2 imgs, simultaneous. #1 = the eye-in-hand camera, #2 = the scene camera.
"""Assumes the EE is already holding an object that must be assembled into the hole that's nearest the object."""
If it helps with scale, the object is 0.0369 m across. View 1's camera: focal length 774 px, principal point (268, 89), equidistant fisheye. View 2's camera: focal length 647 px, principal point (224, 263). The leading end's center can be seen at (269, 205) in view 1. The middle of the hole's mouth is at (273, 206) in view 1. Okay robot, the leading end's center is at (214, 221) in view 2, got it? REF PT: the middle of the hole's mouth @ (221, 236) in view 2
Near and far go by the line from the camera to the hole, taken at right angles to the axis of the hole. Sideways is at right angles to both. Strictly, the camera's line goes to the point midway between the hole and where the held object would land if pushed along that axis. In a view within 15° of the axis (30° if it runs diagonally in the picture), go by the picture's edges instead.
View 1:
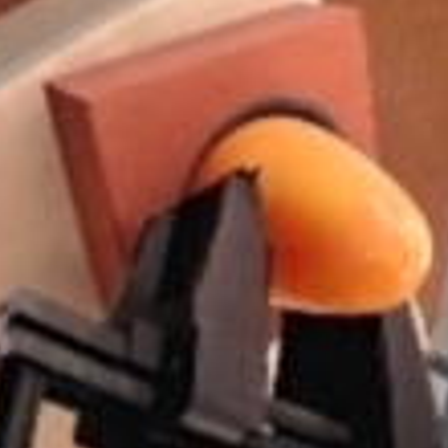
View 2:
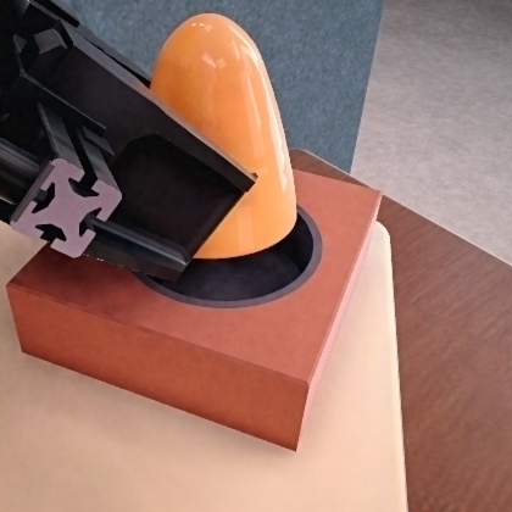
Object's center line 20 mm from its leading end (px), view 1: (323, 229)
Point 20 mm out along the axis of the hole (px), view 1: (337, 235)
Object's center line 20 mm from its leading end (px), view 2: (211, 138)
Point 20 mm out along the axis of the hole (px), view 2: (225, 161)
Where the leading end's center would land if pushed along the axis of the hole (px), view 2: (214, 229)
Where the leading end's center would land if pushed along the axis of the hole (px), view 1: (262, 202)

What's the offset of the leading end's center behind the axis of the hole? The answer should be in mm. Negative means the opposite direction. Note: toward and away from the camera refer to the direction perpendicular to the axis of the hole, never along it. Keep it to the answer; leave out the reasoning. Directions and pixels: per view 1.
-3.1

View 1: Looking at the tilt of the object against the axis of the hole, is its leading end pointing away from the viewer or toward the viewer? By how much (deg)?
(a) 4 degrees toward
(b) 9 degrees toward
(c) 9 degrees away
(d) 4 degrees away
c

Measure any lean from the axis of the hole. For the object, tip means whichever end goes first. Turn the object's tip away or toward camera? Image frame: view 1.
toward
